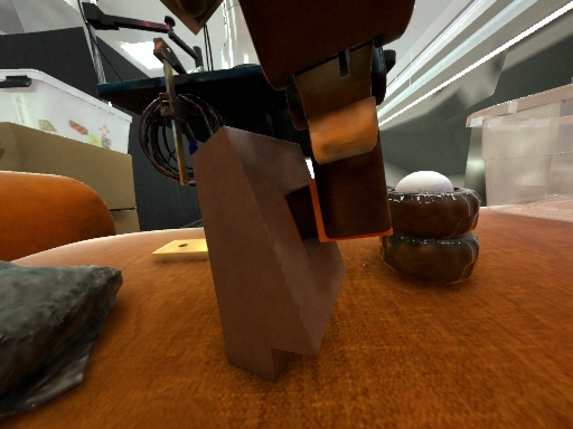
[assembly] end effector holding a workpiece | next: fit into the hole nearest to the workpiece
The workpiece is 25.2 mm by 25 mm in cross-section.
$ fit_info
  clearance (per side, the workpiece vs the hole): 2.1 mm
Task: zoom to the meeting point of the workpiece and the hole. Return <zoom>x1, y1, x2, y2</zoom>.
<zoom>260, 140, 400, 280</zoom>
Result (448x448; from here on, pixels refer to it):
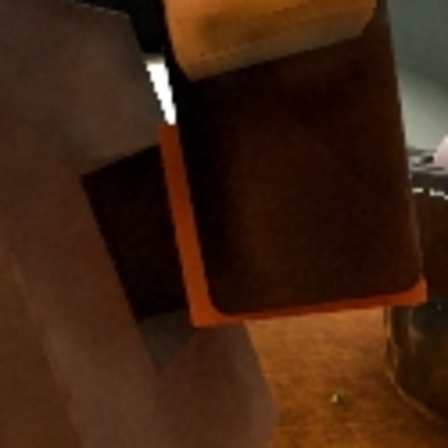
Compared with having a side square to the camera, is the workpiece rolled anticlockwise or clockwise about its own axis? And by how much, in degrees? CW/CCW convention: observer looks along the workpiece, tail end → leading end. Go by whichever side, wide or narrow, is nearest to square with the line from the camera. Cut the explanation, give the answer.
anticlockwise, 2°
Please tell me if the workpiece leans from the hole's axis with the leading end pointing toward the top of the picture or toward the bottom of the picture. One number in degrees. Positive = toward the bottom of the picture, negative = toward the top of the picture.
-8
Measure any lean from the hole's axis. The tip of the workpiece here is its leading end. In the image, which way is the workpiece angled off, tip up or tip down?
Tip up
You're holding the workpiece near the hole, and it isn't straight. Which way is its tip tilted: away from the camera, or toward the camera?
toward
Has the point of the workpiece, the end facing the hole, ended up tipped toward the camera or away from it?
Toward the camera
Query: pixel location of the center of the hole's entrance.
(159, 243)
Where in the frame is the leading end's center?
(188, 221)
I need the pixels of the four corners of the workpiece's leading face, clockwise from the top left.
(155, 125), (186, 141), (212, 291), (192, 328)
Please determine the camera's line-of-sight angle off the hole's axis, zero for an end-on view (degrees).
65°
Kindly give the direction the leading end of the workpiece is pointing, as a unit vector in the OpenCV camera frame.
[-0.93, 0.16, 0.33]
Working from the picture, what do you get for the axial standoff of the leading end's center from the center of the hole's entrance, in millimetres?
5.8 mm
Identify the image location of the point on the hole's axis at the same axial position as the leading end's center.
(194, 232)
